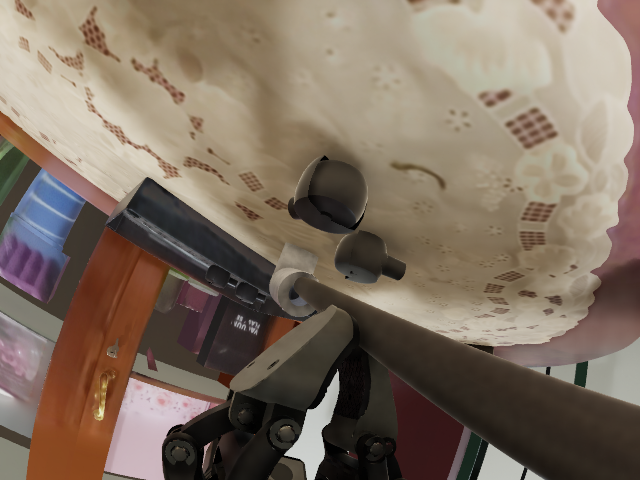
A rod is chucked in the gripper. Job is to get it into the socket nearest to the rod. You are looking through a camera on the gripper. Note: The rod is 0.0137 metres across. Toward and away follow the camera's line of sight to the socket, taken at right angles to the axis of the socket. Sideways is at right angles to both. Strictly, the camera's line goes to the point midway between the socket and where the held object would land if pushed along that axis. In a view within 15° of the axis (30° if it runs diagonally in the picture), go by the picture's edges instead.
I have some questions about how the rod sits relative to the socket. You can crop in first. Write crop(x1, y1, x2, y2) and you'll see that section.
crop(250, 230, 350, 330)
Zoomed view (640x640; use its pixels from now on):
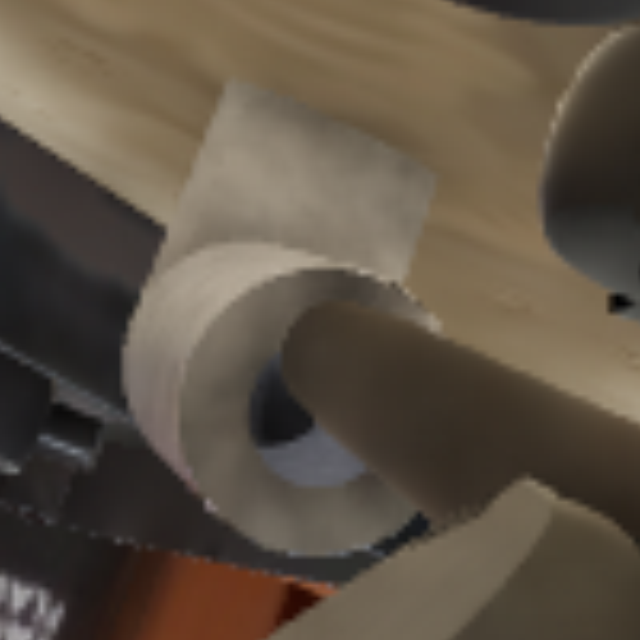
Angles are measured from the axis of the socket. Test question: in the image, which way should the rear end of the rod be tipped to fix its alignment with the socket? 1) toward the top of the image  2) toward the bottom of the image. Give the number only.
1
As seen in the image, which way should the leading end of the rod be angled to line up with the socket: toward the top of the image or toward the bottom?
bottom
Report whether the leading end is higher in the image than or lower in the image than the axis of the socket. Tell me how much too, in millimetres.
higher, 6.0 mm
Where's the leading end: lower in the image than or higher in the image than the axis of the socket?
higher
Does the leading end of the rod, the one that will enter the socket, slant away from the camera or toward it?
away
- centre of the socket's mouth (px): (322, 412)
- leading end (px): (337, 358)
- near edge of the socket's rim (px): (257, 376)
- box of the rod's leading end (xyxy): [279, 299, 394, 415]
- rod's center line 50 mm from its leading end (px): (451, 430)
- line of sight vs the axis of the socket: 16°
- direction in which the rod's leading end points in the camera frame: [-0.24, 0.03, 0.97]
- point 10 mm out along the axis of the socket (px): (345, 426)
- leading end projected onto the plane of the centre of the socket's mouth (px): (332, 355)
